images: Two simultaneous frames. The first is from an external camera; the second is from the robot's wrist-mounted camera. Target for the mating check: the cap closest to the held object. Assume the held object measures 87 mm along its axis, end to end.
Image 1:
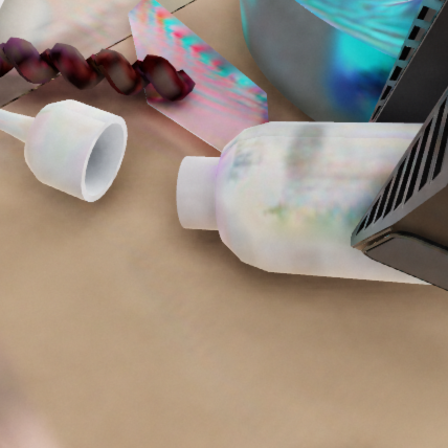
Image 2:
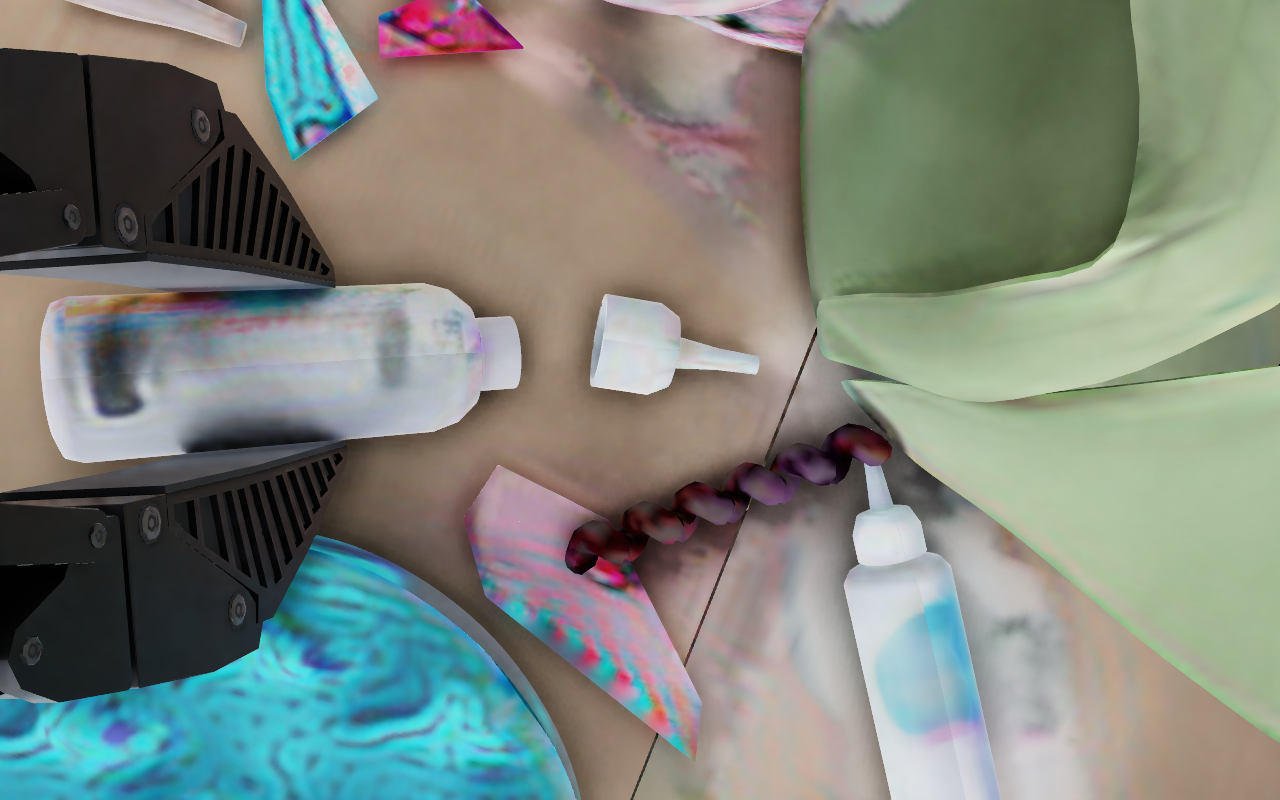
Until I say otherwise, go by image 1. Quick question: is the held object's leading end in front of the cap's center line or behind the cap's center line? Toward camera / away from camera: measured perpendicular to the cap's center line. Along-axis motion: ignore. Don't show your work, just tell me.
Behind
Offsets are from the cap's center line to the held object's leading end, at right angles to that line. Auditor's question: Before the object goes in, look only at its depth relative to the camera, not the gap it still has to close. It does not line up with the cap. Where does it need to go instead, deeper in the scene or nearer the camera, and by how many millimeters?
Nearer the camera, 8 mm
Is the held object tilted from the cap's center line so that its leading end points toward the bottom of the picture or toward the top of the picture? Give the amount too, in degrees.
18° down
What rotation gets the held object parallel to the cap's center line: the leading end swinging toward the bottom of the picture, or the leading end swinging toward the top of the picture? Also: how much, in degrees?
18° up
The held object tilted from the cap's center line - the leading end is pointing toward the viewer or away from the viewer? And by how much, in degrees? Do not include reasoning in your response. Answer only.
0°
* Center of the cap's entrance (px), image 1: (104, 159)
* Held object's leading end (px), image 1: (186, 192)
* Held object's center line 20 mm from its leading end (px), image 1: (280, 196)
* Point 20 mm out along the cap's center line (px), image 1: (187, 191)
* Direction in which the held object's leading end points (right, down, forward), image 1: [-0.92, 0.01, 0.40]
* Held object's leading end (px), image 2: (511, 352)
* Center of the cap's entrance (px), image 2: (598, 340)
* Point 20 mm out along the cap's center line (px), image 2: (504, 325)
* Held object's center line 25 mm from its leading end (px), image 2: (393, 359)
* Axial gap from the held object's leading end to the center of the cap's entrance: 18 mm
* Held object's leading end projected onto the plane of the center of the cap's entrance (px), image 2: (592, 364)
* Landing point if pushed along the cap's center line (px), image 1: (116, 165)
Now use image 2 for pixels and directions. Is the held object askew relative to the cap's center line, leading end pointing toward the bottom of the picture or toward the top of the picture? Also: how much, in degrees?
12° up
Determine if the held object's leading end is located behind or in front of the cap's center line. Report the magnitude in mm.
5 mm behind
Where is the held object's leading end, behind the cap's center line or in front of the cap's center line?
Behind
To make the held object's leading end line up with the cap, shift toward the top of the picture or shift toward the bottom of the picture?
Up
